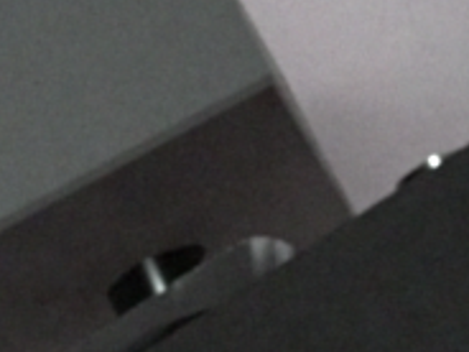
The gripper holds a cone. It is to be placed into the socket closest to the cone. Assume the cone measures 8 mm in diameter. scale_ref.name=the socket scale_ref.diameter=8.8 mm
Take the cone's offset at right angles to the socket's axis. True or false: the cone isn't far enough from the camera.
True
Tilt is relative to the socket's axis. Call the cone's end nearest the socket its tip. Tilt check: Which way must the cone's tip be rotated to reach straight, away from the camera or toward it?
The tip must be rotated 6° toward the camera.
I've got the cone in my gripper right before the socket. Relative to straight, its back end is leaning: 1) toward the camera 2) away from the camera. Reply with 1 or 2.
1
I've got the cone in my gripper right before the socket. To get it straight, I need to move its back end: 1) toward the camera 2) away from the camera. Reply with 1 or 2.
2
